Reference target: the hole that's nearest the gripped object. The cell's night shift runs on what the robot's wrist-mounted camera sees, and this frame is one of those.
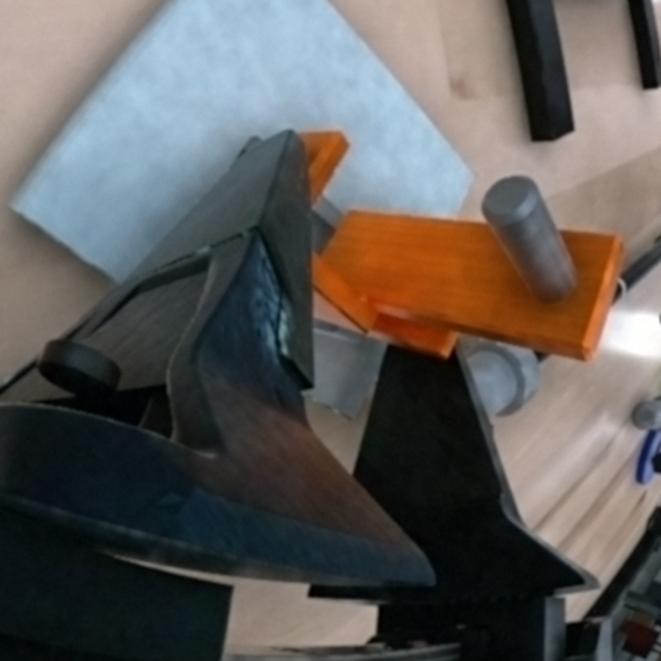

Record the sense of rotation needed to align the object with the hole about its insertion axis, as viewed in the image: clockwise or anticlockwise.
anticlockwise
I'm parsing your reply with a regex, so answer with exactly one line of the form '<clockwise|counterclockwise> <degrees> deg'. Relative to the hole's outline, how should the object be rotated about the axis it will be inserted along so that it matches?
counterclockwise 2 deg
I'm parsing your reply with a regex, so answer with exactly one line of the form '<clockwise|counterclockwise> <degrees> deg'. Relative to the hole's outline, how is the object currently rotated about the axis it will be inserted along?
clockwise 2 deg
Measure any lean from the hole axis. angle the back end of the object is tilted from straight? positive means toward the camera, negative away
-5°
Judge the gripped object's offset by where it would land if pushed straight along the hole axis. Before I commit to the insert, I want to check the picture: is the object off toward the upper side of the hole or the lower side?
It's off toward the upper side in the picture.
